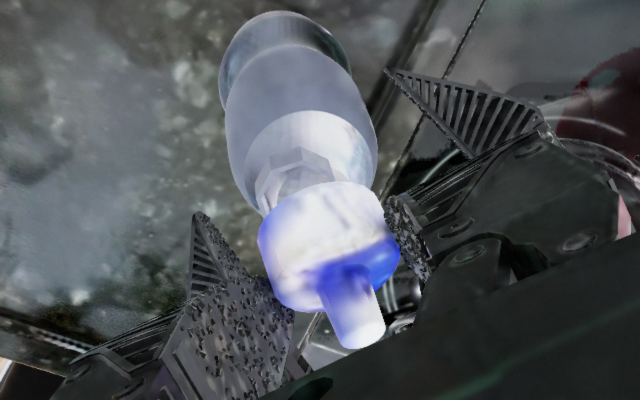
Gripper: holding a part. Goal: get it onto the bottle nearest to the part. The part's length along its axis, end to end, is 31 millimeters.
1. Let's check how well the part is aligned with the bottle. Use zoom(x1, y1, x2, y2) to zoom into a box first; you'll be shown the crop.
zoom(140, 20, 520, 400)
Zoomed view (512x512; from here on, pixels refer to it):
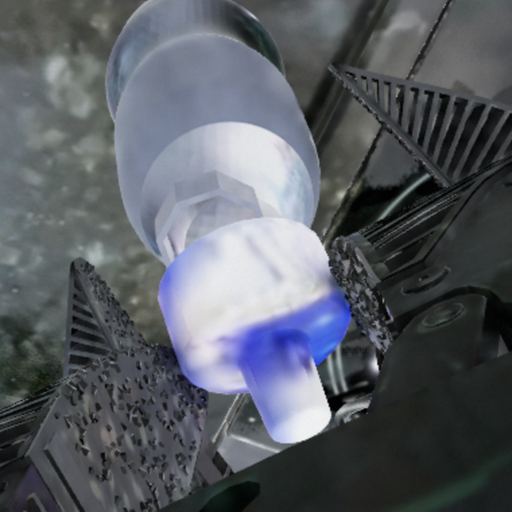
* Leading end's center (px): (241, 275)
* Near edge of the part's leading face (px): (235, 220)
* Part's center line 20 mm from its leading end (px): (278, 369)
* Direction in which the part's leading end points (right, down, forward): [-0.30, -0.74, 0.60]
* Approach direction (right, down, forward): [-0.11, -0.38, 0.92]
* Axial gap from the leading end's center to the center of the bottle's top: 38.0 mm
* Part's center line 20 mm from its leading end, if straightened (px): (254, 328)
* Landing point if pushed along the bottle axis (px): (222, 199)
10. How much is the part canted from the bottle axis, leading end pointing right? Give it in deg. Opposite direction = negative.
-7.0
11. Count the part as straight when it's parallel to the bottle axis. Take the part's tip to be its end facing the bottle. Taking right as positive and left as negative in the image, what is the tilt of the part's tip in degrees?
-7.0°
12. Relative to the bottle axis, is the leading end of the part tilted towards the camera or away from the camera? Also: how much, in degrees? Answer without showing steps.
29.0° towards
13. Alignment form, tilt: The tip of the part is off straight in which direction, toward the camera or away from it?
The tip is off straight by 29.0° toward the camera.
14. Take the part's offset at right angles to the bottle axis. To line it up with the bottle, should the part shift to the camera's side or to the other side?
the other side
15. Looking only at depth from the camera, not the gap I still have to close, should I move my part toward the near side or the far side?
Toward the far side.
